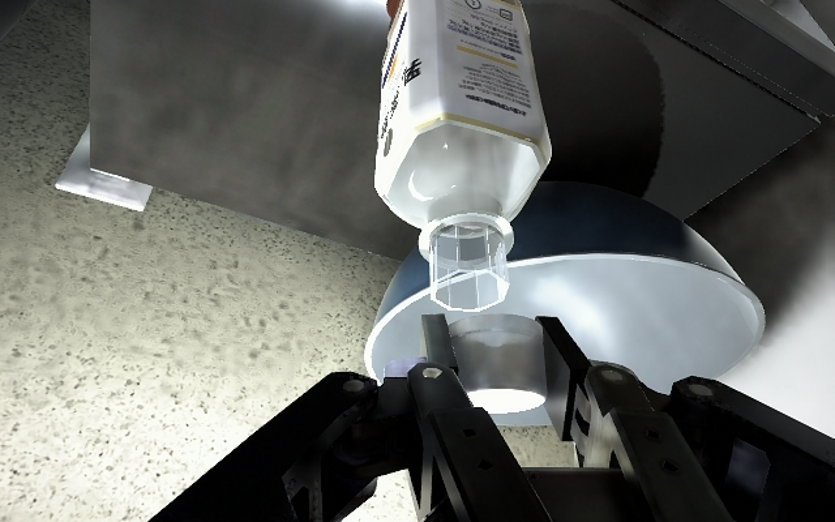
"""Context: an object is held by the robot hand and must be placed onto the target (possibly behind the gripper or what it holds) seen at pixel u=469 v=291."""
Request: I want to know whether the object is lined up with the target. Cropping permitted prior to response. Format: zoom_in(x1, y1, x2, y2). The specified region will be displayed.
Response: zoom_in(410, 210, 640, 440)
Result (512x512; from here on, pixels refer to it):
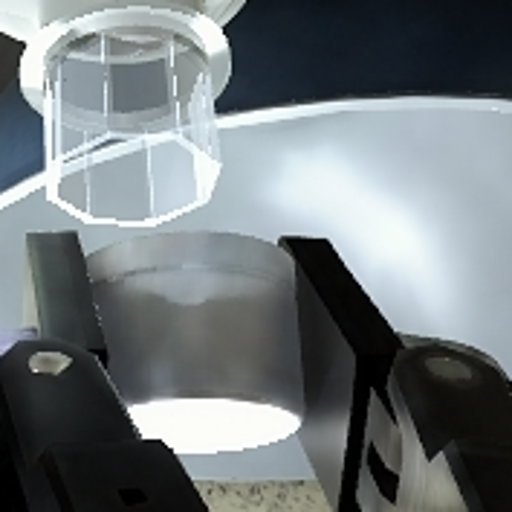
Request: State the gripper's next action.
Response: Tilt the object's tail end 6° toward the camera, pivoting on its leading end. Shift the object 6 mm left and 2 mm toward the camera. Then slide it straight on.
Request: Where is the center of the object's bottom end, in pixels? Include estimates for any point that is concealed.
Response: (180, 274)
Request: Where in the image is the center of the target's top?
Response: (131, 182)
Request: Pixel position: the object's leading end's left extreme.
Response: (68, 279)
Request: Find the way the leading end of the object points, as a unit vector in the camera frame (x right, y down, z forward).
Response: [0.00, -0.87, 0.49]
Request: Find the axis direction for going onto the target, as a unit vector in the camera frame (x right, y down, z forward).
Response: [0.00, -0.81, 0.58]
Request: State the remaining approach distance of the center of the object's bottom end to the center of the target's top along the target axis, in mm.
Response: 15 mm
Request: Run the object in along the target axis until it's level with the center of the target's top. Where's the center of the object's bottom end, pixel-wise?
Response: (172, 186)
